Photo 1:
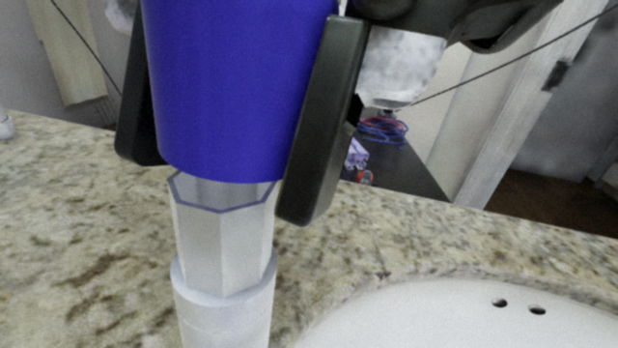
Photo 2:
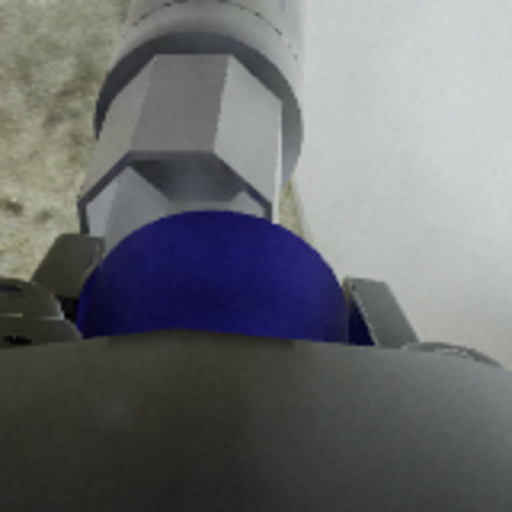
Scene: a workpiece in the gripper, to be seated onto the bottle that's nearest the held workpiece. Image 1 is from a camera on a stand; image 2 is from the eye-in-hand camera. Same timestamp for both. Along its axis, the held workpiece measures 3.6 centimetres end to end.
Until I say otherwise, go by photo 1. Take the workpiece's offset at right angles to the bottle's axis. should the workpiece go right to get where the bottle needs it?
no

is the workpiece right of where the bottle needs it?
yes

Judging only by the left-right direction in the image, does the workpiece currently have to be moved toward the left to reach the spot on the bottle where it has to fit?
Yes

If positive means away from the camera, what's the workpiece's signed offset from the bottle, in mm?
-6.7 mm
